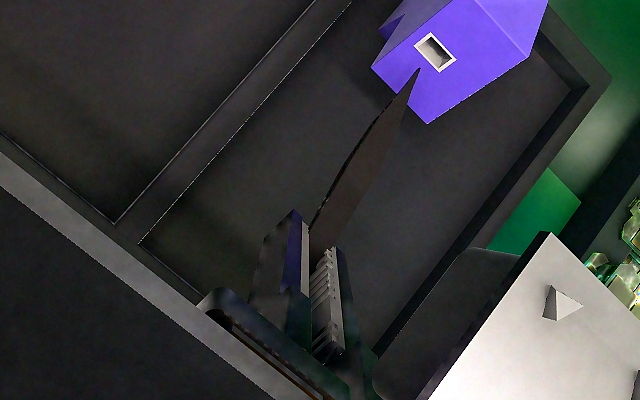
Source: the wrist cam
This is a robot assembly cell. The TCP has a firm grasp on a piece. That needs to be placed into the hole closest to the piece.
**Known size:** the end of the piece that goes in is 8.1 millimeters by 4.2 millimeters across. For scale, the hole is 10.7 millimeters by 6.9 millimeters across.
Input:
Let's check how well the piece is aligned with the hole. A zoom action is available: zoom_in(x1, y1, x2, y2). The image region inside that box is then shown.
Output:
zoom_in(360, 30, 470, 140)
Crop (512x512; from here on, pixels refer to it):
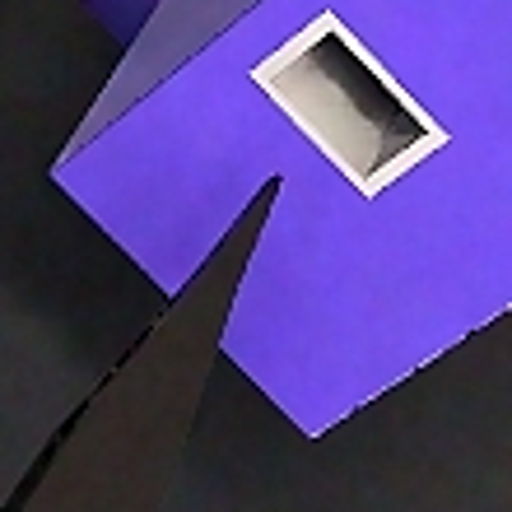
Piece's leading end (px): (274, 180)
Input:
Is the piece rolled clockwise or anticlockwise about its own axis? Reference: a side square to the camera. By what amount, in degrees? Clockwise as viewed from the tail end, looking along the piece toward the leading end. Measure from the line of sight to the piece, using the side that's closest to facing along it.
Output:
Clockwise, 20°
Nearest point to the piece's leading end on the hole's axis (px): (339, 123)
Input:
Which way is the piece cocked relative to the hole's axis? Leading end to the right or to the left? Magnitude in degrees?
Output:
Right, 1°
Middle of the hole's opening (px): (348, 105)
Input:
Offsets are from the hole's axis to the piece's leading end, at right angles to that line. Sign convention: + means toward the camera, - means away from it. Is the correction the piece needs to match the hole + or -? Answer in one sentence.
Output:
The correction is +.
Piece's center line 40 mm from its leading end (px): (74, 510)
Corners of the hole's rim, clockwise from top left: (268, 80), (332, 29), (429, 132), (364, 180)
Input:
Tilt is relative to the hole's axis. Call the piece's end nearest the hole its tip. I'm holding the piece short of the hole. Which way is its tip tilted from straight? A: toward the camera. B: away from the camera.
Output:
A
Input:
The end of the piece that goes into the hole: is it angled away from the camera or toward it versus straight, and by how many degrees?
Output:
Toward the camera, 5°
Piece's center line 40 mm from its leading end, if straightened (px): (105, 483)
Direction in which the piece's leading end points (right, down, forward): [0.43, -0.68, 0.59]
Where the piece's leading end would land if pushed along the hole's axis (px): (283, 162)
